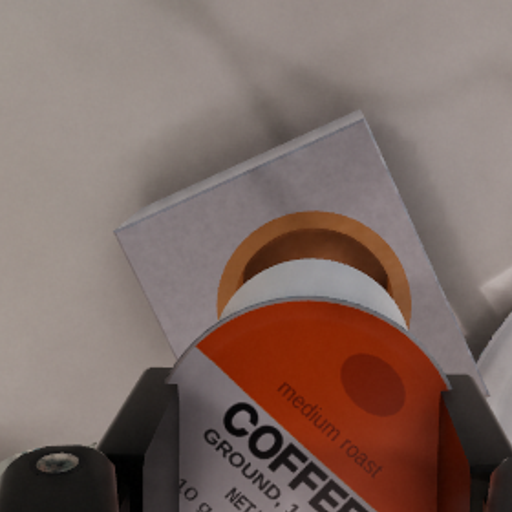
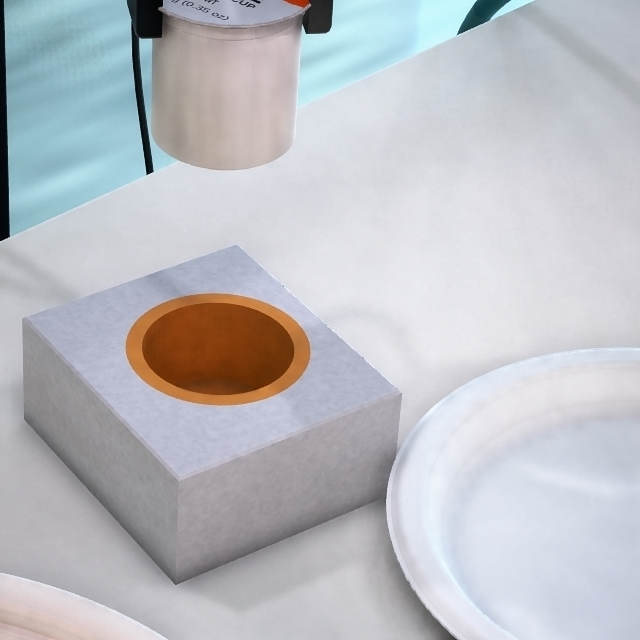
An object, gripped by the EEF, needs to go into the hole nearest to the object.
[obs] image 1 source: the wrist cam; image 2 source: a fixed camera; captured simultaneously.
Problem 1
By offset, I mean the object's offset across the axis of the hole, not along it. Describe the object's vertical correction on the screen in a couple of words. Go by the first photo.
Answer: Move it down
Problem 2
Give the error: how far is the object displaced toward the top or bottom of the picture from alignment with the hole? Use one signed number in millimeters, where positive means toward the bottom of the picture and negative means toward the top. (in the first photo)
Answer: -8.6 mm
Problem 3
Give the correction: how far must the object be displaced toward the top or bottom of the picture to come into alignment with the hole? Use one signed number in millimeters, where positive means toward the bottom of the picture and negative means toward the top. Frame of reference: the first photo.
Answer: +8.6 mm
